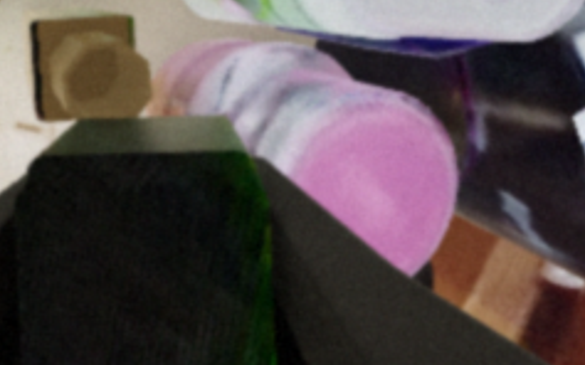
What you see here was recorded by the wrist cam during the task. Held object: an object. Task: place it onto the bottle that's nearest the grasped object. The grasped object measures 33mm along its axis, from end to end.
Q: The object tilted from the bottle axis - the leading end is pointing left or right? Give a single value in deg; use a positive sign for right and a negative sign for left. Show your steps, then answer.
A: Leading end at x=154, y=206
30 mm back along its center line: x=144, y=292
If it were straight, that would be at x=235, y=315
The difference has a component of 85.6 px left
At about 8.39 px/mm, that's 85.6 / 8.39 = 10.2 mm
Its rear end leans asin(10.2 / 30) = 20° that way, so its leading end points right
Final answer: +20

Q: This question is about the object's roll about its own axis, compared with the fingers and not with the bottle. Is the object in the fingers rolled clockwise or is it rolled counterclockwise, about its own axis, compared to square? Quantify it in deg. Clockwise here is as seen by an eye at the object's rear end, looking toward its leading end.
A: Clockwise, 1°

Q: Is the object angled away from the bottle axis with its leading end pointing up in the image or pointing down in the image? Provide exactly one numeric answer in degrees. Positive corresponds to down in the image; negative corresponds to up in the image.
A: +6

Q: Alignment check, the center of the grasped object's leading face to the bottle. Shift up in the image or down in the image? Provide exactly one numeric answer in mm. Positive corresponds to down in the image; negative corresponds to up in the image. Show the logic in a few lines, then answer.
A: Leading end at x=154, y=206, bottle at x=108, y=86
Gap along the axis ≈ 38.3 mm
Pushed straight on, it lands at x=106, y=142
Its miss has a component of 56.1 px down in the image
Scale that way ≈ 3.98 px/mm
Offset = 56.1 / 3.98 = 14.1 mm
Final answer: -14.1
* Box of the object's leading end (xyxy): [71, 114, 239, 296]
